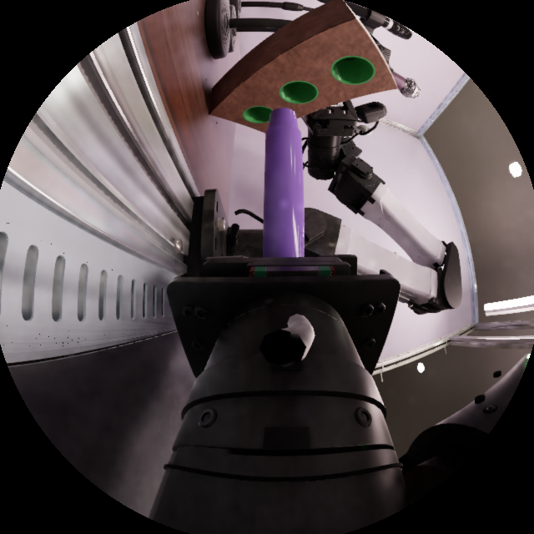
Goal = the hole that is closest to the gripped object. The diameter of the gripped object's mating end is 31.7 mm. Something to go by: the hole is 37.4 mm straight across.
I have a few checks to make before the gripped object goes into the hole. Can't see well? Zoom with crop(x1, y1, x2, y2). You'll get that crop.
crop(200, 40, 390, 230)
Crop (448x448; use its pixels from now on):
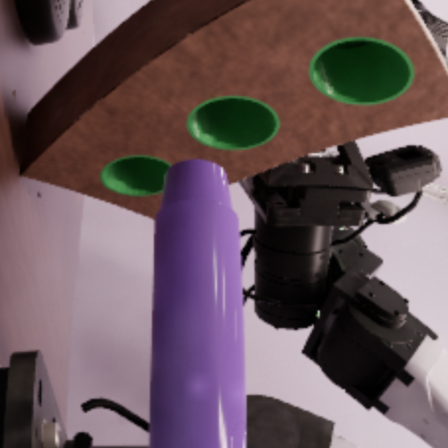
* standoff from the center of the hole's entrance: 37.6 mm
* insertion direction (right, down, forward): [-0.01, -0.98, -0.18]
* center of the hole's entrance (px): (233, 124)
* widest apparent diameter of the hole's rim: 86 px
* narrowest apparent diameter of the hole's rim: 49 px
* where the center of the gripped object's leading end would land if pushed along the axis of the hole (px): (192, 112)
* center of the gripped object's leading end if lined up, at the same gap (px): (239, 187)
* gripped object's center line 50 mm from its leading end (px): (197, 282)
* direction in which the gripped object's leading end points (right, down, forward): [0.01, -0.99, -0.16]
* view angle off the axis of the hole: 48°
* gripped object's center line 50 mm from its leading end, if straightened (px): (199, 283)
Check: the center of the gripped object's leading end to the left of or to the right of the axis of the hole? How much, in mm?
left, 17.1 mm
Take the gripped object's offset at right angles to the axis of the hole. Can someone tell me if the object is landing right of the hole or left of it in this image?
It's landing left of it.
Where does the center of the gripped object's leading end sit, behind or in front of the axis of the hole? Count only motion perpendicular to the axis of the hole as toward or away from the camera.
in front
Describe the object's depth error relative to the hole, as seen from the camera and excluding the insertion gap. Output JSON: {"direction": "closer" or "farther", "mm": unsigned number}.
{"direction": "closer", "mm": 10.1}
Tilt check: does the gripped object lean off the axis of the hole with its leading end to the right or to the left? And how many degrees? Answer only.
right, 1°
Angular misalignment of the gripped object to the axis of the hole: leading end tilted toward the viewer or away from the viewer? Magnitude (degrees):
away, 1°
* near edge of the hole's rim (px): (232, 98)
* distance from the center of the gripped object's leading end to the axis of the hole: 19.9 mm
